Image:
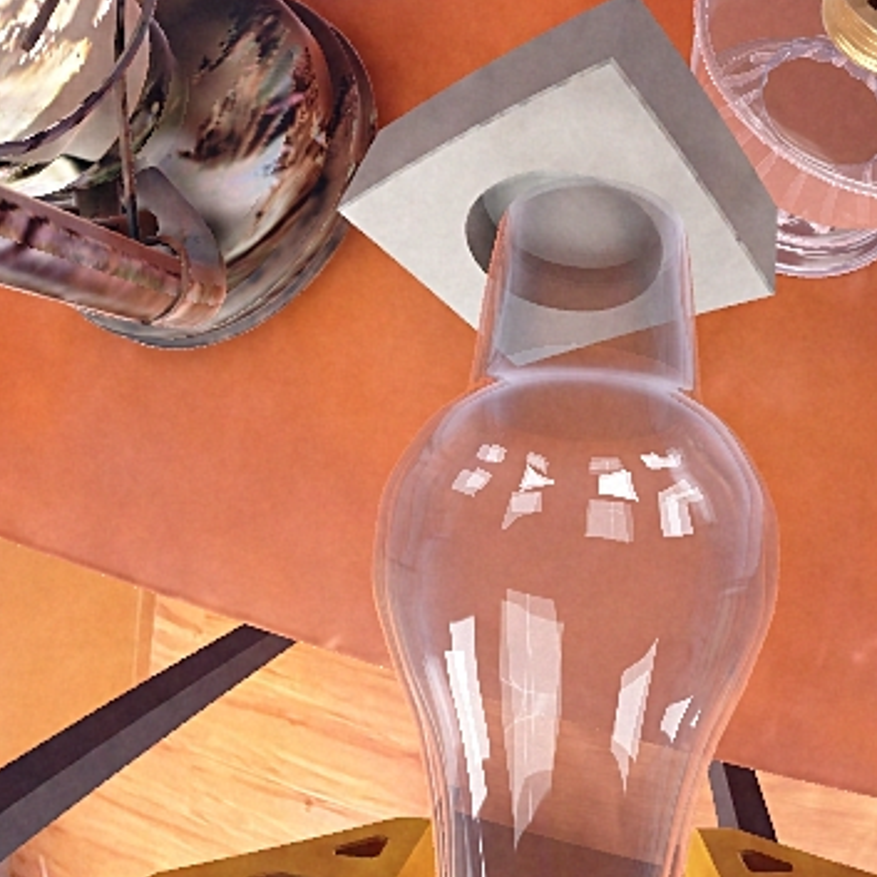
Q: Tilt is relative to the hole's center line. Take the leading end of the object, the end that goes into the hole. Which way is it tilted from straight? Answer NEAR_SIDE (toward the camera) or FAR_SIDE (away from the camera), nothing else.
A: NEAR_SIDE
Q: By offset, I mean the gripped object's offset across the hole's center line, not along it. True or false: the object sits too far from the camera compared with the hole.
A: False
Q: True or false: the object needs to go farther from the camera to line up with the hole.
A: True
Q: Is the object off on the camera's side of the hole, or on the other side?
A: the camera's side
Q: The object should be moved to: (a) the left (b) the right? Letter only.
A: a
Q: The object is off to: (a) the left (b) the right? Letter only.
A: b
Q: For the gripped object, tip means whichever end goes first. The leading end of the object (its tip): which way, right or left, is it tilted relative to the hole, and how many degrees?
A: Left, 8.4°
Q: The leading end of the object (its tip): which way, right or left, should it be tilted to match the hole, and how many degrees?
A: Right, 8.4°
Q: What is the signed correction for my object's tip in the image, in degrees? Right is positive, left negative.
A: 8.4°
